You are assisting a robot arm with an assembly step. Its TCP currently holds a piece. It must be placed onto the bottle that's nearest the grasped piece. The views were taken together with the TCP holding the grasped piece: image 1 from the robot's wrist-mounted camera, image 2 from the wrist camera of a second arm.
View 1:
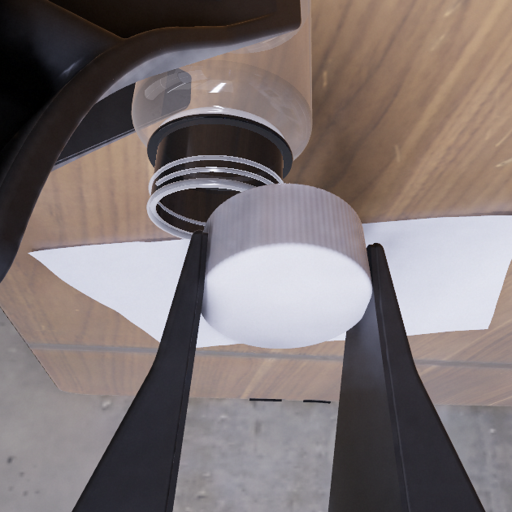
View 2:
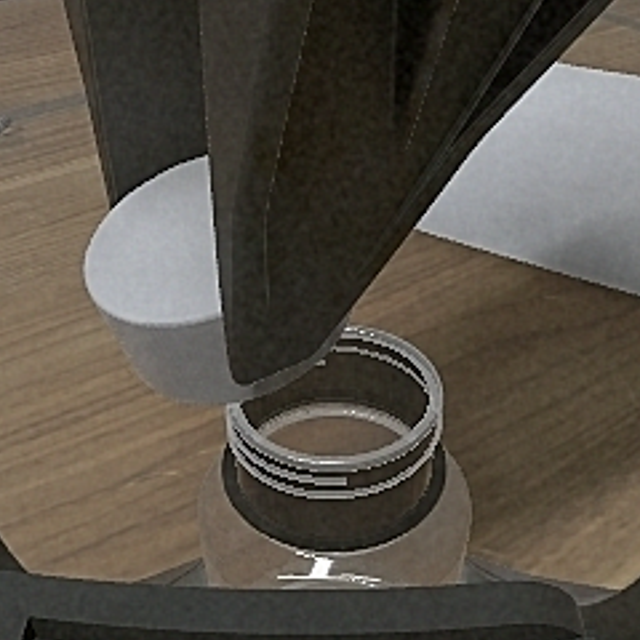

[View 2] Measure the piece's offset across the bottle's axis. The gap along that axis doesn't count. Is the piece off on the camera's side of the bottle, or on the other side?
the other side

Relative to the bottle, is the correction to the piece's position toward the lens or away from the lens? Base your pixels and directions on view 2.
Toward the lens

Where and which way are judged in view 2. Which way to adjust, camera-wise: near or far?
Near.

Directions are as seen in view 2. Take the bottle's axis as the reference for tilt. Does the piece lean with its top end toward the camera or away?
toward

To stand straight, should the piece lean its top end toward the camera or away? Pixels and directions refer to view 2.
away

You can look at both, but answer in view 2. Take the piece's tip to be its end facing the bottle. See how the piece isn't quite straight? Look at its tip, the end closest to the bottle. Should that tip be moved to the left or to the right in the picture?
Left

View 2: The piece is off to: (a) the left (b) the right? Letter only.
a

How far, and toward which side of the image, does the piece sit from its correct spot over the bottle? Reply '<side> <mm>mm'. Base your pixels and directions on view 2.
left 14mm
